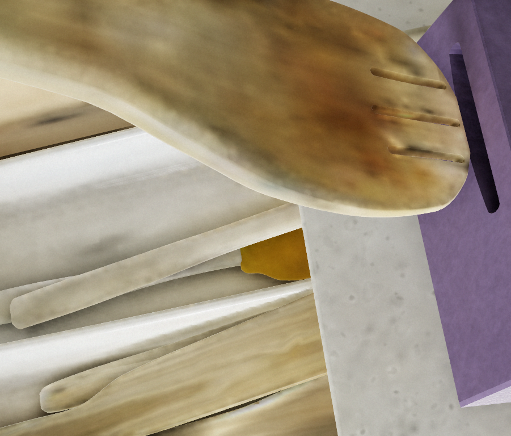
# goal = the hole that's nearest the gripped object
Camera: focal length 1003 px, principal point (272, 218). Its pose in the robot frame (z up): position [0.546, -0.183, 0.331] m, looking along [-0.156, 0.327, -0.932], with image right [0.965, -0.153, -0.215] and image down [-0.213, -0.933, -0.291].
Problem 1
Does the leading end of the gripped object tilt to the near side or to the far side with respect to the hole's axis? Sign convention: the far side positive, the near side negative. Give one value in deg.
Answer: 17
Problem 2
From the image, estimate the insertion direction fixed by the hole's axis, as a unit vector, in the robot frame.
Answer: [0.85, 0.00, -0.53]
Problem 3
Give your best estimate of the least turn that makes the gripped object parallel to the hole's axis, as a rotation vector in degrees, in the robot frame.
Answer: [0, -19, 0]
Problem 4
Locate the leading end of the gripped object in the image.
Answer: (460, 127)
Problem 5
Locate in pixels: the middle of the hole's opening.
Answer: (471, 127)
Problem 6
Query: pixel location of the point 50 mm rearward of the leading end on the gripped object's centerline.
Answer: (311, 95)
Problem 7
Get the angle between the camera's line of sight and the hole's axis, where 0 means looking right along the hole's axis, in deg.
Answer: 58 degrees
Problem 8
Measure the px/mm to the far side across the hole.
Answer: 2.1
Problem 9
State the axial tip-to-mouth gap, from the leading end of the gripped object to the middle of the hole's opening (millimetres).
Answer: 3 mm
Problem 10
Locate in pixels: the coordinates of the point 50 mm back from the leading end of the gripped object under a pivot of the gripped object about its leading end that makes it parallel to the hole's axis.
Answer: (277, 126)
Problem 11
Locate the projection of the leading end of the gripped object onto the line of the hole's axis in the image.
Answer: (460, 127)
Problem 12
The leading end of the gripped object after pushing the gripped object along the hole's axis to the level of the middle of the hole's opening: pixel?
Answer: (471, 127)
